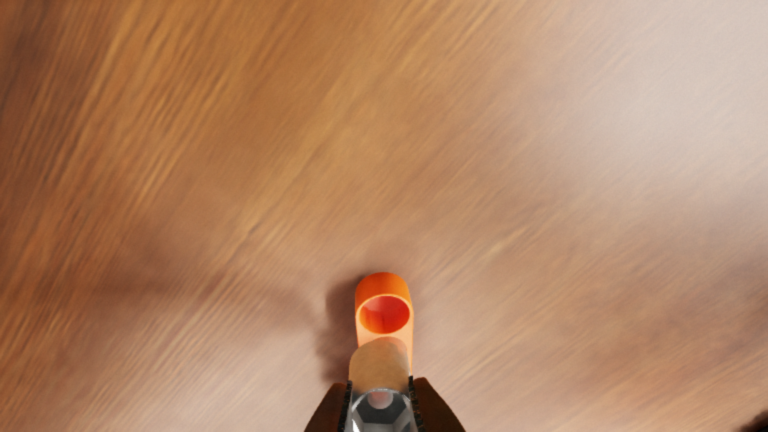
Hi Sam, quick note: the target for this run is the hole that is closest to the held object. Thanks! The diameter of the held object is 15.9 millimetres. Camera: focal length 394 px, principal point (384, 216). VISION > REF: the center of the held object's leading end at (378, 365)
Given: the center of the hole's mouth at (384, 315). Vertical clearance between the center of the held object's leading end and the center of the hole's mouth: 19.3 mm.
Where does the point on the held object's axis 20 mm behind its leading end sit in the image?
(382, 416)

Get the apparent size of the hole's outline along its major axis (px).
50 px

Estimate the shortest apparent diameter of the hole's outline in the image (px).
37 px

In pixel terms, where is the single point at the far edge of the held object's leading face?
(380, 390)

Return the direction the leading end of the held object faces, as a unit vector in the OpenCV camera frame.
[-0.06, -0.20, 0.98]

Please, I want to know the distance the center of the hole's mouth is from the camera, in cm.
12.9 cm

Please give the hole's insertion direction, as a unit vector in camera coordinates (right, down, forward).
[-0.08, -0.49, 0.87]

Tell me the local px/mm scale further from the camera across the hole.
2.4

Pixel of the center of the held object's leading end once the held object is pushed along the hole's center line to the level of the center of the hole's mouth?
(374, 315)

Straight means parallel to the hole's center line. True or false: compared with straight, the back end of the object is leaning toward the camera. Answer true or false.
true

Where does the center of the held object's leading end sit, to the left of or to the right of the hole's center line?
left

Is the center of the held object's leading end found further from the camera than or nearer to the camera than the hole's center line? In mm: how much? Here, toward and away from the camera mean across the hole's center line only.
nearer, 0.3 mm
